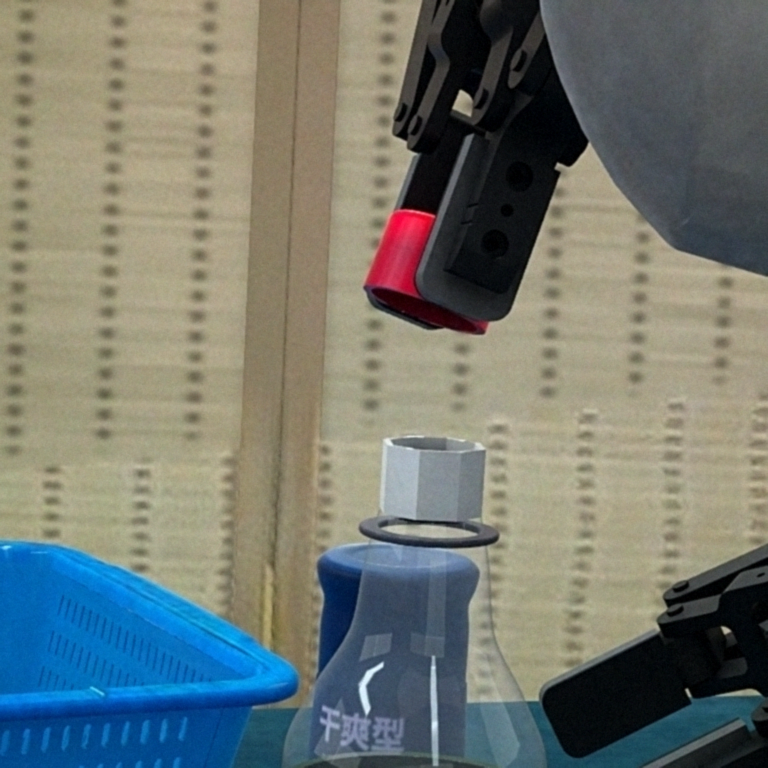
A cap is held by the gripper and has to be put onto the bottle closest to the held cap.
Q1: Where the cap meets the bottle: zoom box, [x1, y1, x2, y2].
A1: [310, 210, 560, 460]
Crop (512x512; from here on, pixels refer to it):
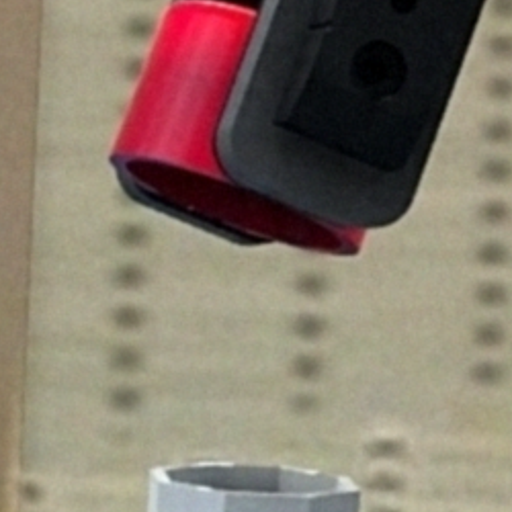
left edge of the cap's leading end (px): (108, 159)

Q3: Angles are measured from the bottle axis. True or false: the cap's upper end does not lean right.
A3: false

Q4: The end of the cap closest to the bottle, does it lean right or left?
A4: It leans left.
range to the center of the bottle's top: 55.1 cm
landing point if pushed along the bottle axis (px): (217, 481)
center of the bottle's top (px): (254, 479)
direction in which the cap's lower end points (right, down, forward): [-0.35, 0.93, -0.12]

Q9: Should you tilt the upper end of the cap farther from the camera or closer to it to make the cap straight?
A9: closer

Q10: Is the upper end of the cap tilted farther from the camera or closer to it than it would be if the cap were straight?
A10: farther
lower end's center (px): (233, 205)

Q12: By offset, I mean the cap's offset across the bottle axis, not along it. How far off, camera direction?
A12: 3.7 mm too close to the camera.

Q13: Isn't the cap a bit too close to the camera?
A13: Yes
